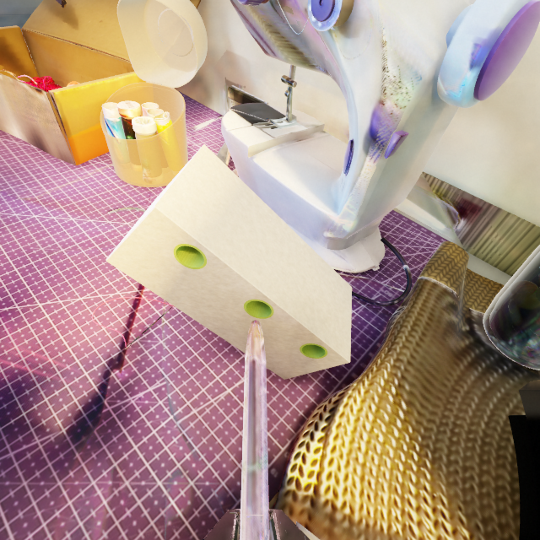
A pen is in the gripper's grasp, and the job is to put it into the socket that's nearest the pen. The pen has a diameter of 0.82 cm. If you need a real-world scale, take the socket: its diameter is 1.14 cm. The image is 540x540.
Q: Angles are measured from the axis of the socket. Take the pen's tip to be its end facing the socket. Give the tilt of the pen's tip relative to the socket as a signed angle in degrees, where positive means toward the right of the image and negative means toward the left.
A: -13.3°
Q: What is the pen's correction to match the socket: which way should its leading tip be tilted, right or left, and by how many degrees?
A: Right, 13.3 degrees
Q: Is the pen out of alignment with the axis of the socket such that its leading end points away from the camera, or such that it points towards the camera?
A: towards
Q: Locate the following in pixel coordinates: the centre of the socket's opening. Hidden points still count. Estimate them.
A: (258, 309)
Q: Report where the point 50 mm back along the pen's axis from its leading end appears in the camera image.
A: (255, 453)
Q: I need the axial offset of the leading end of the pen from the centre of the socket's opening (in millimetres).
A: 6 mm
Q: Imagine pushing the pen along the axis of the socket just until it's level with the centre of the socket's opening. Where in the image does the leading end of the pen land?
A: (258, 309)
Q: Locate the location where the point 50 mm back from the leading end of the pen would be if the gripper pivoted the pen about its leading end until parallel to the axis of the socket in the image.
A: (219, 447)
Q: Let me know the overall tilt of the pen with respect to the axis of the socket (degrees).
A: 13.4°
